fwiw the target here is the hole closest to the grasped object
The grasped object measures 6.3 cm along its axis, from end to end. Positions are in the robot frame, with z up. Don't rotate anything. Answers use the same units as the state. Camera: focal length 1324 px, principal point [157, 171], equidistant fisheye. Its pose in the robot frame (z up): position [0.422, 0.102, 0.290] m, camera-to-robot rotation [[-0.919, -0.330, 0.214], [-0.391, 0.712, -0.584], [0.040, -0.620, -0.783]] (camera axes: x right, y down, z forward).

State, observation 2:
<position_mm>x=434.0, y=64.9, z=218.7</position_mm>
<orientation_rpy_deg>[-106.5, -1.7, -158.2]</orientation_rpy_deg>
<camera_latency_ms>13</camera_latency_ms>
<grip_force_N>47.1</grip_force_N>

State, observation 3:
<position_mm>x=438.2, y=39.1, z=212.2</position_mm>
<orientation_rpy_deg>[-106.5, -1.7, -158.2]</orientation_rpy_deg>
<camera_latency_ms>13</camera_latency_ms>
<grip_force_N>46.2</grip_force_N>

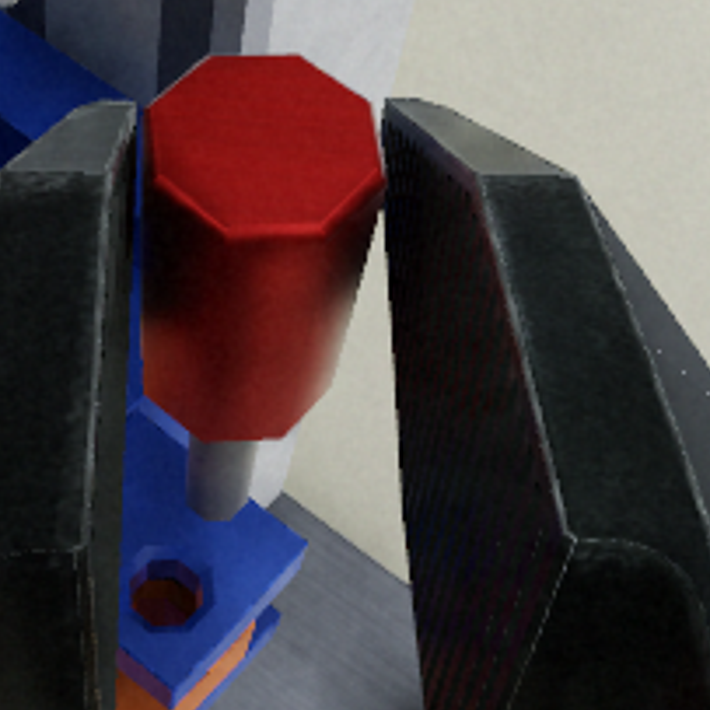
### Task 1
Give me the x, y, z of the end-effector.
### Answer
x=438.2, y=39.1, z=212.2

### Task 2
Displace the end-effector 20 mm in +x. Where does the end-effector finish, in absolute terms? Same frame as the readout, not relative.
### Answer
x=458.2, y=39.1, z=212.2

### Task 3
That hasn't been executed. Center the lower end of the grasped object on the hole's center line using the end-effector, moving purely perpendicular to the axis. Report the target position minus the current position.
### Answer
x=1.5, y=8.2, z=0.0
